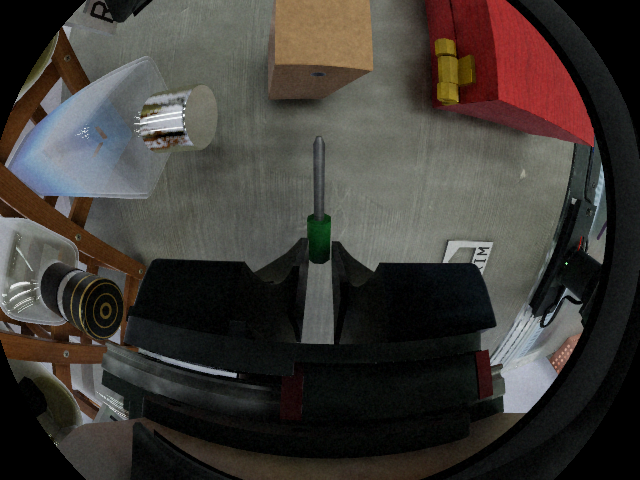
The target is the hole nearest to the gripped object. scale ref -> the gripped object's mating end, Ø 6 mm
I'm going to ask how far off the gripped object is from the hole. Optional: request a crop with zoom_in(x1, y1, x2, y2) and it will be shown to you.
zoom_in(200, 40, 380, 220)
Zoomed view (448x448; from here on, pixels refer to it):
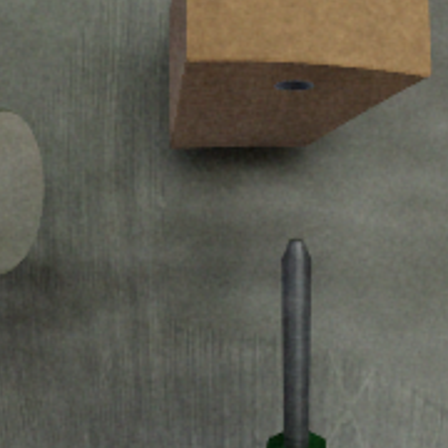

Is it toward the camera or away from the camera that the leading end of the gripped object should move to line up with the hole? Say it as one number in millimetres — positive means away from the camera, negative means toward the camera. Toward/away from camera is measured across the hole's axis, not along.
-0.3

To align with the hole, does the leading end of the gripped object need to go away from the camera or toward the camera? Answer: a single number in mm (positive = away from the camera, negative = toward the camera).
-0.3

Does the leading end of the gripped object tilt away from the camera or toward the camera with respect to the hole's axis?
toward

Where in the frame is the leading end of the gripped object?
(296, 239)

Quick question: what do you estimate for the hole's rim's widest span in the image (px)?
36 px

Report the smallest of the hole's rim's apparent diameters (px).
9 px

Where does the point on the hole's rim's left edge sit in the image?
(276, 86)

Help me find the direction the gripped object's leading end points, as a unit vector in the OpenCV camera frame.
[0.00, -0.80, -0.60]

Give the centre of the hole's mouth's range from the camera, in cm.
12.2 cm

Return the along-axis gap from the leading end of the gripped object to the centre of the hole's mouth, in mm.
32.2 mm

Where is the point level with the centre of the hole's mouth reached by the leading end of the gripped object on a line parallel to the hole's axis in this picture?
(294, 86)

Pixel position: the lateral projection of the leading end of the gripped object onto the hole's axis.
(296, 239)

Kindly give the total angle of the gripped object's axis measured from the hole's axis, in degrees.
12°
